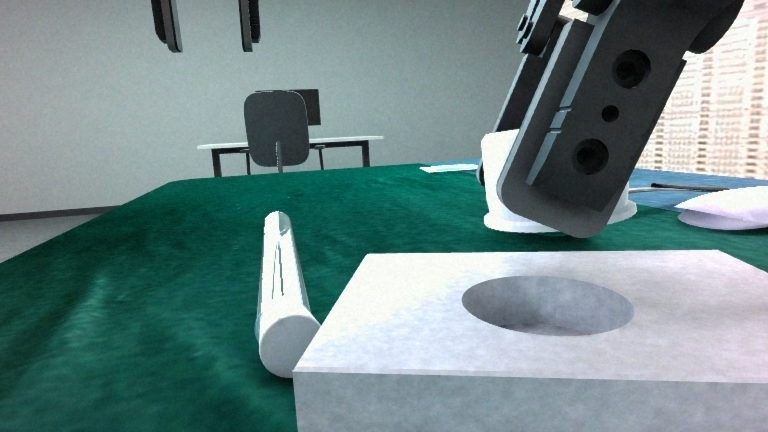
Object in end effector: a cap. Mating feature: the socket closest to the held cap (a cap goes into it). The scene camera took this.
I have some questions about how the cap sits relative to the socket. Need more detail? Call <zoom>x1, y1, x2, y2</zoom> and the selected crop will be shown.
<zoom>380, 82, 730, 432</zoom>
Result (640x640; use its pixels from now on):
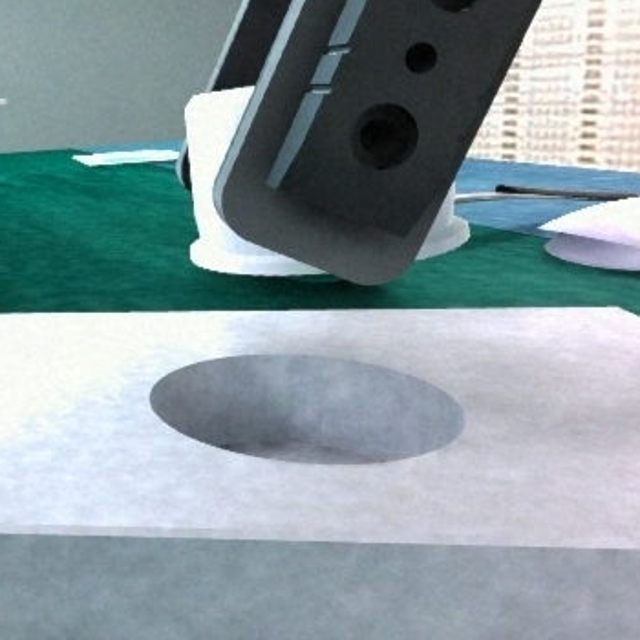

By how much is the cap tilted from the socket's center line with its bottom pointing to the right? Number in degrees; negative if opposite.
6

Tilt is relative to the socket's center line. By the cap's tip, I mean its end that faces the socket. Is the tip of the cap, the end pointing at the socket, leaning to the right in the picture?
Yes

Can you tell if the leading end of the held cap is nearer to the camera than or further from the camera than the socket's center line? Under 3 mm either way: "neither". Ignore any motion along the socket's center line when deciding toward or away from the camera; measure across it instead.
Further

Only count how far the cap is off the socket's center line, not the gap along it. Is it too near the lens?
No

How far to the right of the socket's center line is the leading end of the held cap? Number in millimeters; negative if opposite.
3

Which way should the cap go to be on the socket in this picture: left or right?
left

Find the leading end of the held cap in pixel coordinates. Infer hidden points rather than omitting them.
[322, 244]

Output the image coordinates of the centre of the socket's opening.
[298, 400]

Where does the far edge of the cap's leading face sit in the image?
[321, 222]

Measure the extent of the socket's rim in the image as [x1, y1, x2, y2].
[149, 353, 464, 464]

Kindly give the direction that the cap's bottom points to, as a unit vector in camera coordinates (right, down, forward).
[0.15, 0.98, 0.15]

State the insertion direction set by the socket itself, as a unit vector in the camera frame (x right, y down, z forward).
[0.05, 0.98, 0.18]

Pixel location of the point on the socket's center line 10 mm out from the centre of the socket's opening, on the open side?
[299, 320]

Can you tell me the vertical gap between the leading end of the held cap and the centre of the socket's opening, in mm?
16 mm

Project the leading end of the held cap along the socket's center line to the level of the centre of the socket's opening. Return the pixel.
[320, 360]

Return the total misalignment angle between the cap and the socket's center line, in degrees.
6°
